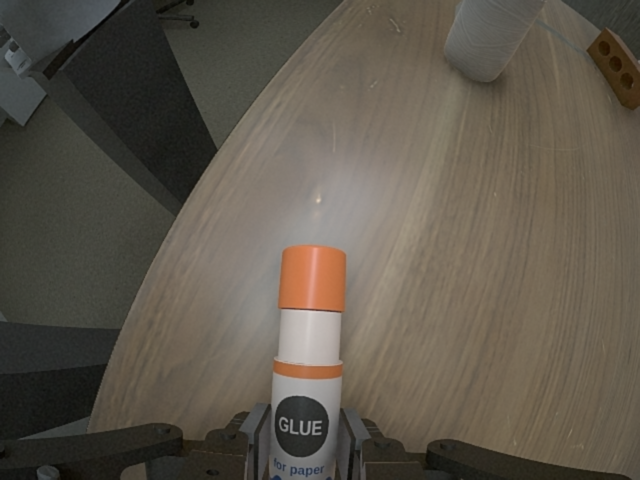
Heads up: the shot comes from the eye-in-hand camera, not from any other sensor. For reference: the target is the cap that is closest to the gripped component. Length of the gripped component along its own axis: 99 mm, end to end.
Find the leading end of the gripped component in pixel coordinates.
(311, 311)
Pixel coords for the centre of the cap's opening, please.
(311, 310)
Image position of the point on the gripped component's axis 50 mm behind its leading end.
(304, 427)
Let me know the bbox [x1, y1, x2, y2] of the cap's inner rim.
[281, 308, 341, 312]
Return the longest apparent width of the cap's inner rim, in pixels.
60 px
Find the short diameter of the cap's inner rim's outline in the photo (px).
2 px
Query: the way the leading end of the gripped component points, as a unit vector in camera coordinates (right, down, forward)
[0.06, -0.96, 0.27]
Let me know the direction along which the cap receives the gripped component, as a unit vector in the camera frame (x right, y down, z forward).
[0.05, -0.96, 0.27]
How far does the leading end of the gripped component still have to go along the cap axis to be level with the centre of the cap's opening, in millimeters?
0.6 mm
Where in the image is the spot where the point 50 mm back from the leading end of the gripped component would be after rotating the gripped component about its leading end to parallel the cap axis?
(305, 427)
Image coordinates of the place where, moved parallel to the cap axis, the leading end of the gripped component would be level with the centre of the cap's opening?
(311, 310)
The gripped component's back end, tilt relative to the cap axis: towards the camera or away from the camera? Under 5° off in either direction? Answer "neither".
neither
